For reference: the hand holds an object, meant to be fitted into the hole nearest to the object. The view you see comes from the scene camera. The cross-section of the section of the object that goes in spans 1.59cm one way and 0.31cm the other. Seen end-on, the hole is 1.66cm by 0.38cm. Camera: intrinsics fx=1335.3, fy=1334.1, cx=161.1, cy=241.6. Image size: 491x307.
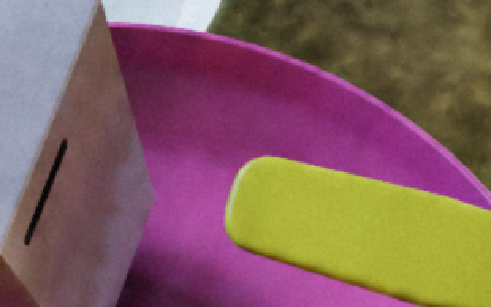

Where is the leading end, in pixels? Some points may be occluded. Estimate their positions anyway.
(229, 195)

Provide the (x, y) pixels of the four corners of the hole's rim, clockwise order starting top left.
(64, 135), (68, 144), (27, 248), (23, 241)

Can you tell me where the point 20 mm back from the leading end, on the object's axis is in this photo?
(366, 233)

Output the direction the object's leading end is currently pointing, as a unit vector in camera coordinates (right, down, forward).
[-0.95, -0.28, 0.16]

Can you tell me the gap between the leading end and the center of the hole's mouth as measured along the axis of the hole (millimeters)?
25

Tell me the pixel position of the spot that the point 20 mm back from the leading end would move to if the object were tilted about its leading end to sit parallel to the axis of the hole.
(364, 237)

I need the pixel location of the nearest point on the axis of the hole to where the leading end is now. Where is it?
(211, 245)

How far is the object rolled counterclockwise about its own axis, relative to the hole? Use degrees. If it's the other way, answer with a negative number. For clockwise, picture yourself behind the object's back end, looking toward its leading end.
2

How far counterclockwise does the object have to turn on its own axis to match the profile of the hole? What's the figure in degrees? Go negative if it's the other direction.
-2

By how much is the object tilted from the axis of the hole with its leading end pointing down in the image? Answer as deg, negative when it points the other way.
2

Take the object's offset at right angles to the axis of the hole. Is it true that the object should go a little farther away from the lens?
No

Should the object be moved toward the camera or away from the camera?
toward the camera

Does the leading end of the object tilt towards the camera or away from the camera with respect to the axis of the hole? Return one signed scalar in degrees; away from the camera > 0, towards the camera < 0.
0
